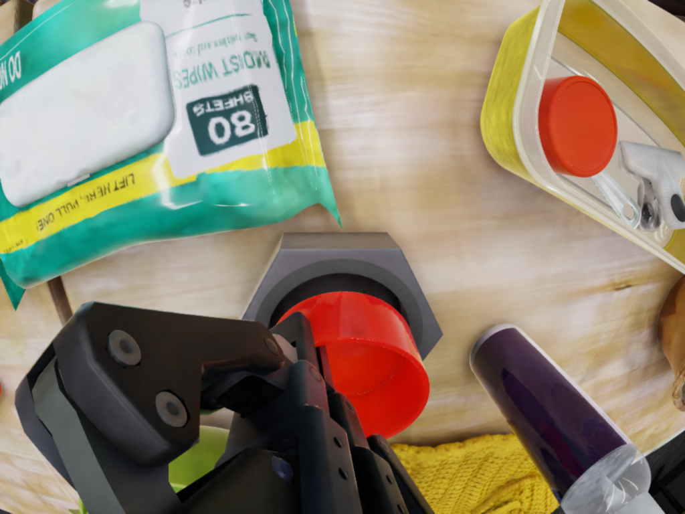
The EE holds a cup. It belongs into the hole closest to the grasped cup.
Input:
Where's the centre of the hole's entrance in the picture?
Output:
(339, 340)
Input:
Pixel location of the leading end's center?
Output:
(341, 349)
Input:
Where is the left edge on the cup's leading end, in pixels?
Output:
(272, 356)
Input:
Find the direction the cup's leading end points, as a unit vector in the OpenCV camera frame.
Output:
[-0.05, -0.45, 0.89]
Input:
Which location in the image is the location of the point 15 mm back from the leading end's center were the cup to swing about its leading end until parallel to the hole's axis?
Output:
(344, 367)
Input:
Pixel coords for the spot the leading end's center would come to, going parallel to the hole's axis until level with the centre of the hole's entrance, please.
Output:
(338, 335)
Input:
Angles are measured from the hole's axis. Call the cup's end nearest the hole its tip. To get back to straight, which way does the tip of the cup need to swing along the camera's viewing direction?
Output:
Away from the camera
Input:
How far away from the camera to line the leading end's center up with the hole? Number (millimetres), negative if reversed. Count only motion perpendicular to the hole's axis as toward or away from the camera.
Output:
+3
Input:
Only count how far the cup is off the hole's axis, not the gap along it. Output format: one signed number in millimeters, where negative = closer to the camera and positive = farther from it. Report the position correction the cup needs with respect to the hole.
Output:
3
